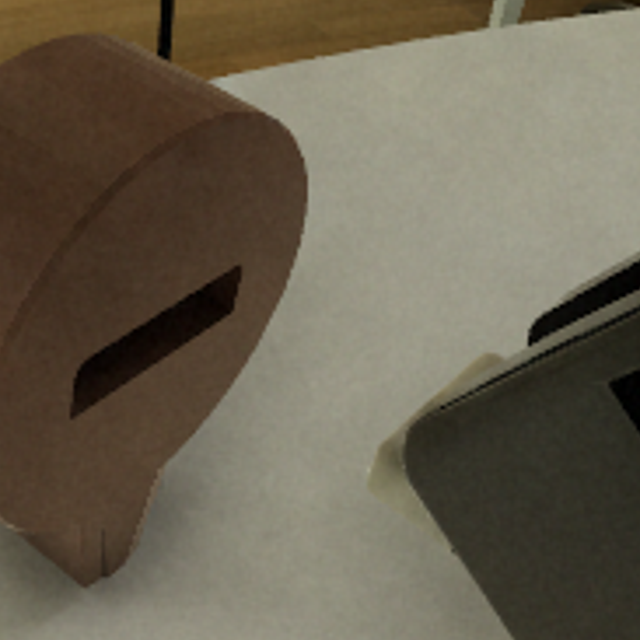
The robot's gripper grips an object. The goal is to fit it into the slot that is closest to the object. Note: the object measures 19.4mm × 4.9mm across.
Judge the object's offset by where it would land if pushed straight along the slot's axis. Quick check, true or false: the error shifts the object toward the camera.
False
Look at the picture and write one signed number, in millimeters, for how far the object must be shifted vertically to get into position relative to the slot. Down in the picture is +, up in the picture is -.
+7.2 mm
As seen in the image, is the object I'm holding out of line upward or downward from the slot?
upward
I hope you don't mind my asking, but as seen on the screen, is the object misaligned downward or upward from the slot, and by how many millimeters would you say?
Upward, 7.2 mm
